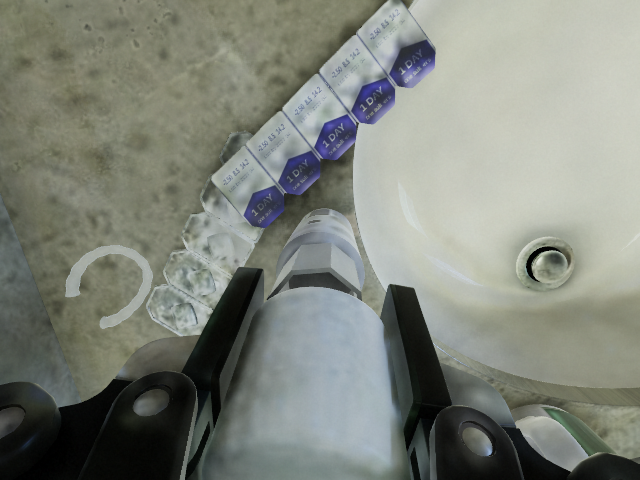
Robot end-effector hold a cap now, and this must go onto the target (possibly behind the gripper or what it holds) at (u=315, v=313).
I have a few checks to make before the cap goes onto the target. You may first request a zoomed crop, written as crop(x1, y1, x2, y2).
crop(160, 160, 480, 480)
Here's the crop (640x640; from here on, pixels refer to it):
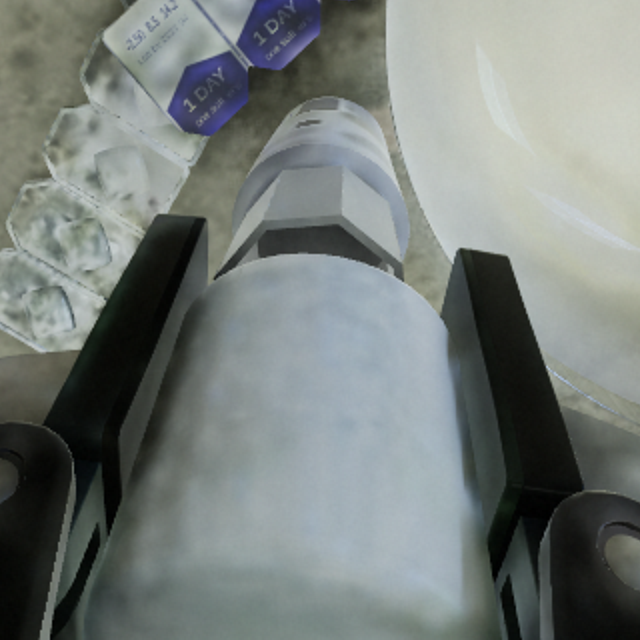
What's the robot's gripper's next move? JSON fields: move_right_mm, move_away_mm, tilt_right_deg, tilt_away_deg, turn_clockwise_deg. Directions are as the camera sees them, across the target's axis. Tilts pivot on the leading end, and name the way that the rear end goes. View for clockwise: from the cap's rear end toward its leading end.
{"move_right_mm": -1.6, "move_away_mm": -0.3, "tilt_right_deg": 1, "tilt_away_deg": -15, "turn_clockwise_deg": 0}
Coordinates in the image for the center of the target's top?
(310, 307)
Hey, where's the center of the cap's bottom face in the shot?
(317, 356)
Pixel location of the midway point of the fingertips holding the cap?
(324, 286)
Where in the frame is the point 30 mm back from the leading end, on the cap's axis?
(289, 603)
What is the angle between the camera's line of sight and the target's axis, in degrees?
25 degrees
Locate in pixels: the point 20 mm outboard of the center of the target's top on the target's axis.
(301, 380)
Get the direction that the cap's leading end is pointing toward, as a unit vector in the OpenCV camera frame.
[0.08, -0.45, 0.89]
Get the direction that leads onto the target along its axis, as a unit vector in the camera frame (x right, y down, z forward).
[0.04, -0.21, 0.98]
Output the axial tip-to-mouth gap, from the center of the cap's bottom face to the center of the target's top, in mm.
13.4 mm
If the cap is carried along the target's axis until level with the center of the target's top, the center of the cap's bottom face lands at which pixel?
(321, 311)
